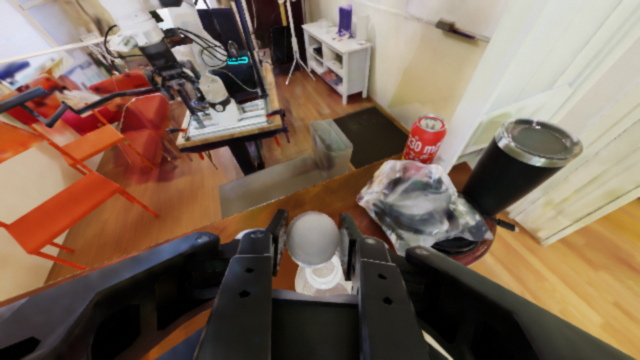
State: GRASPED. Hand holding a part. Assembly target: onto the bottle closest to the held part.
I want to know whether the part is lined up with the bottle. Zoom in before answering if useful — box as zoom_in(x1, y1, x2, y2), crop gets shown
zoom_in(220, 180, 370, 330)
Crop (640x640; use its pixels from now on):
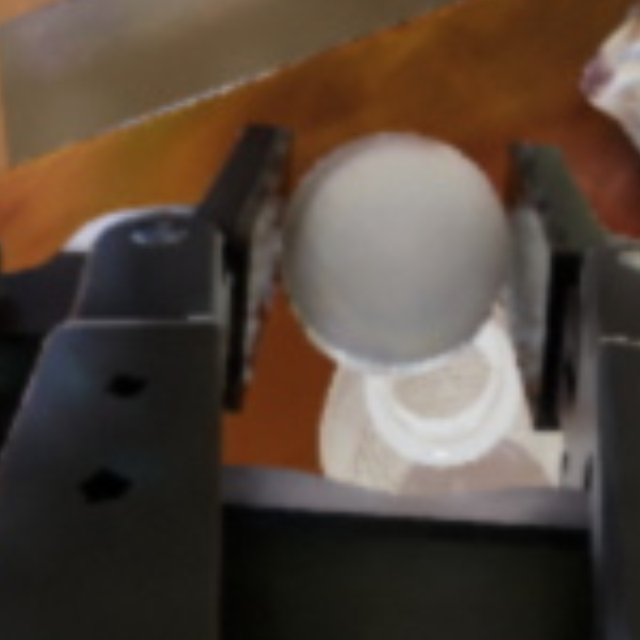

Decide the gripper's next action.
Tilt the part's rear end 4 degrees to the left and 15 degrees further from the camera, pivoting on its lower end. Shift the part 3.2 mm to the right and 4.6 mm further from the camera. Then push it straight on.

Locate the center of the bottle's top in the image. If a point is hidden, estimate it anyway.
[436, 358]

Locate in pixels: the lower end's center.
[393, 263]

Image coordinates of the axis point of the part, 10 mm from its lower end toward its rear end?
[394, 249]

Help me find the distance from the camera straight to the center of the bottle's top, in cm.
18.6 cm

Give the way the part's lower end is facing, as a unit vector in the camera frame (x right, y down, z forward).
[-0.05, 0.45, 0.89]

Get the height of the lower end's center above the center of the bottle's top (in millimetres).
57.8 mm

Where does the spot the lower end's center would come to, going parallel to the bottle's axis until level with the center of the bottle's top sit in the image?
[426, 387]
